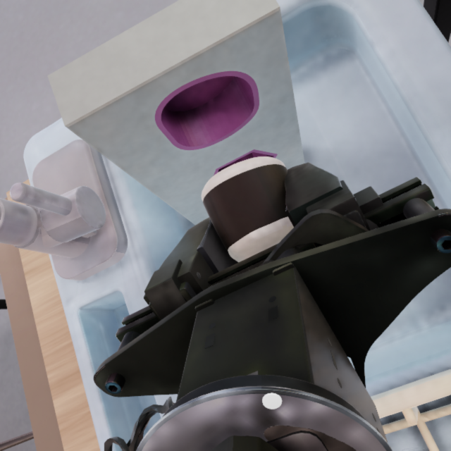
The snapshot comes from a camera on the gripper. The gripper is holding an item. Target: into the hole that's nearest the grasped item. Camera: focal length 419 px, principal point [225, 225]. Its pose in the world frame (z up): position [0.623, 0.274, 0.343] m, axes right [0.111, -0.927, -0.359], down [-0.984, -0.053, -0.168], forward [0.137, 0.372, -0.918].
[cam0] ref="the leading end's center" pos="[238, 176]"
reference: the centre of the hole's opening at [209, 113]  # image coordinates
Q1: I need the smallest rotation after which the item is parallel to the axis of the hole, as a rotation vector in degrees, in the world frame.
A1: [-1, 1, 1]

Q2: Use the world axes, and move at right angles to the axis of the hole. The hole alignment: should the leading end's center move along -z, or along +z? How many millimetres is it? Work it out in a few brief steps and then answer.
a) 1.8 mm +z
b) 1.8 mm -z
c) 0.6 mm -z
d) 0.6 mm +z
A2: Move right ≈ 0.2 mm, along [0.51, -0.84, -0.18]
Move to the far side ≈ -1.9 mm, along [-0.09, 0.15, -0.98]
z: 0.2 × -0.18 + -1.9 × -0.98 = 1.8 mm
Answer: a

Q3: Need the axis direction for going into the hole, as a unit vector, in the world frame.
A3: [0.85, 0.52, 0.00]

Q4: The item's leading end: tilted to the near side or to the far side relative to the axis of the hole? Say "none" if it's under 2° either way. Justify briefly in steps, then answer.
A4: Leading end at [238, 176]
20 mm back along its center line: [259, 221]
If it were straight, that would be at [260, 220]
The difference has a component of 0.3 px to the far side
At about 0.76 px/mm, that's 0.3 / 0.76 = 0.4 mm
Its tail end leans asin(0.4 / 20) = 1° that way, so its leading end points to the near side
Answer: none

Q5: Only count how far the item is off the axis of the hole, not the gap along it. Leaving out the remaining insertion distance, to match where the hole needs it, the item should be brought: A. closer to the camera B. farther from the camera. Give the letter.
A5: A

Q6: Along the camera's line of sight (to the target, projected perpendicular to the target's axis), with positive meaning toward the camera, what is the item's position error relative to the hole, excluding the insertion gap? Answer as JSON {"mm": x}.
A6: {"mm": -1.9}

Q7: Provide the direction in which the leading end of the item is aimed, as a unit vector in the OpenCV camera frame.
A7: [-0.39, -0.87, 0.29]

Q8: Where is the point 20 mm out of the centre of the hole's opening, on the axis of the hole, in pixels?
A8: [228, 153]

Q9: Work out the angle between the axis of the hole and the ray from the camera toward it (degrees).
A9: 57°

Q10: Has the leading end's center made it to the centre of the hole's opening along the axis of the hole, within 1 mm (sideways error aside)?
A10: no

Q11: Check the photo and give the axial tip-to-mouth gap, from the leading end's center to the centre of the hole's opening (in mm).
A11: 30.3 mm

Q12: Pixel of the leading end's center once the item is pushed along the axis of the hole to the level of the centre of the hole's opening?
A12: [209, 116]

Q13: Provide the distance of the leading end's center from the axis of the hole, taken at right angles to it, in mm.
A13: 1.9 mm
